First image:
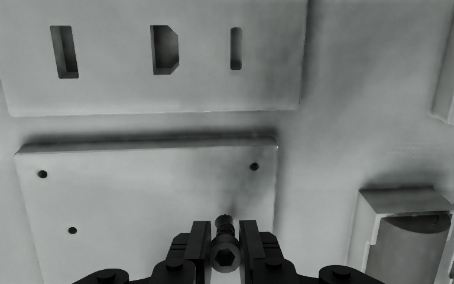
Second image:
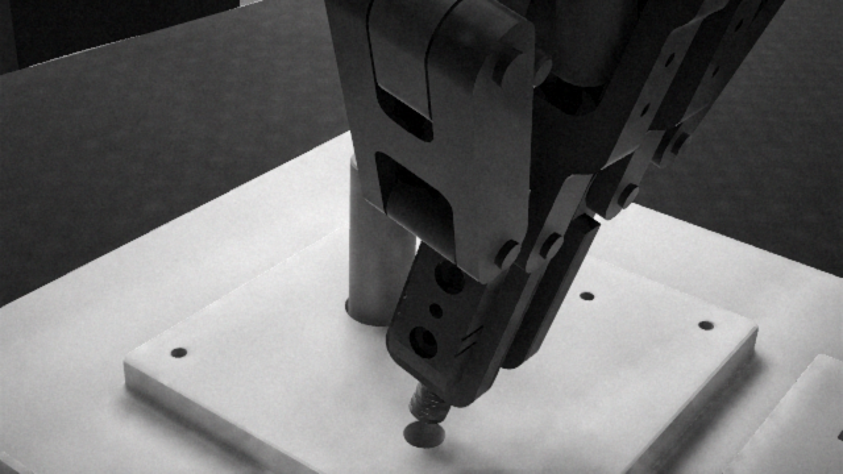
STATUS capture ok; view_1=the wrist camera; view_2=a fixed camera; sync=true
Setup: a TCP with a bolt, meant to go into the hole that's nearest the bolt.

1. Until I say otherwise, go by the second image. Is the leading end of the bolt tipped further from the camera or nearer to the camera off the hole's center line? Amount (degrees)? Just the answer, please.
5° further

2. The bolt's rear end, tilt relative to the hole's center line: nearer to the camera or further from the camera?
Nearer

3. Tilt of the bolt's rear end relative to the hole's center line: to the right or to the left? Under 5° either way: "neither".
Right
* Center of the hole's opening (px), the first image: [224, 222]
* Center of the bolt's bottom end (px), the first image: [225, 230]
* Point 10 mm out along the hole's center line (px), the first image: [226, 236]
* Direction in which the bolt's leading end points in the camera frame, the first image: [0.01, -0.13, 0.99]
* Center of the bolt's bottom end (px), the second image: [427, 410]
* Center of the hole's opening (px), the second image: [424, 433]
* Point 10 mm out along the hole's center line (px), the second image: [426, 396]
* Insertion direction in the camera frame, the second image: [-0.04, 0.86, 0.51]
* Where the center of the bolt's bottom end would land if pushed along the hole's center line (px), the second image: [426, 434]
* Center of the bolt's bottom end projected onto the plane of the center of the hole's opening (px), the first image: [224, 222]
